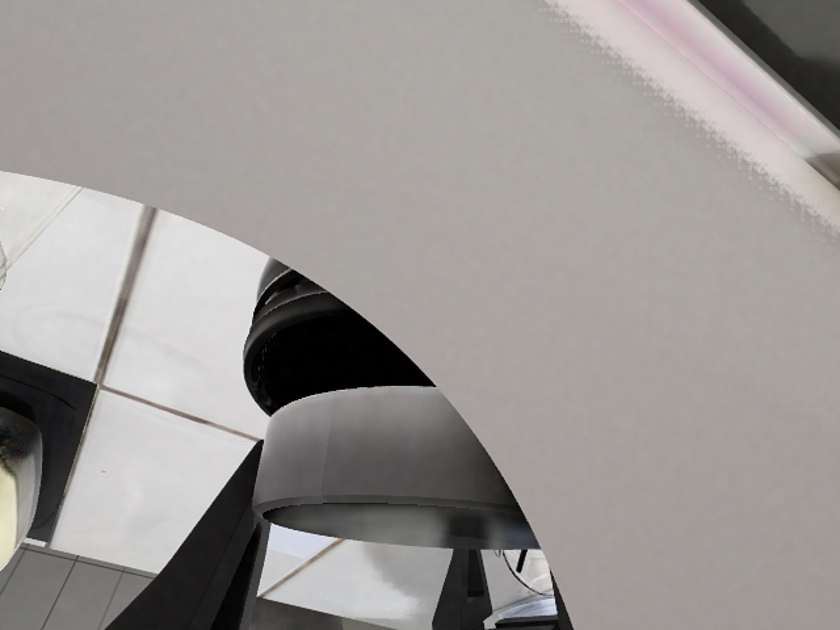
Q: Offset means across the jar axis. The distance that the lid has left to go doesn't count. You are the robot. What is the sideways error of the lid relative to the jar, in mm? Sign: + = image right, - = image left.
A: +16.2 mm
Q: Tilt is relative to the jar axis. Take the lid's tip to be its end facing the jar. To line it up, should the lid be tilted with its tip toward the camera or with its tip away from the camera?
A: Tilt it 15.9° with its tip away from the camera.
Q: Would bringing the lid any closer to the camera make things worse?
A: Yes
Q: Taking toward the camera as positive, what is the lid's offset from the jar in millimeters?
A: 10.8 mm
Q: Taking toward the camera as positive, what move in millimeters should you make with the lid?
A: -10.8 mm
